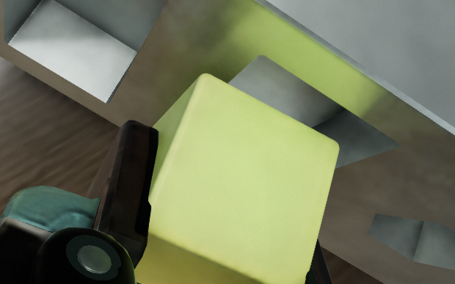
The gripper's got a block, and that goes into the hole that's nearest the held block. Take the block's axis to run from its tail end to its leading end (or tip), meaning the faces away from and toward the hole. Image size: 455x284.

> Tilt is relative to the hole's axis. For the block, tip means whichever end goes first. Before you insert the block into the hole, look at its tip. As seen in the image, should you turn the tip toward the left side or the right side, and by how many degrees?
The right side, 6 degrees
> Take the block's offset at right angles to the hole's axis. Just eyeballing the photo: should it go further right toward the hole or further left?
It should go further right.
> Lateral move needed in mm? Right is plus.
8.8 mm
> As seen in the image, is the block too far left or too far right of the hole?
Too far left
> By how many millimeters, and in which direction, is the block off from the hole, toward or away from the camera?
3.5 mm away from the camera
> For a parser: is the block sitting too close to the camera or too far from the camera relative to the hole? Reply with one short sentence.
It is too far from the camera.
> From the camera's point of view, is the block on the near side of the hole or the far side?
The far side.
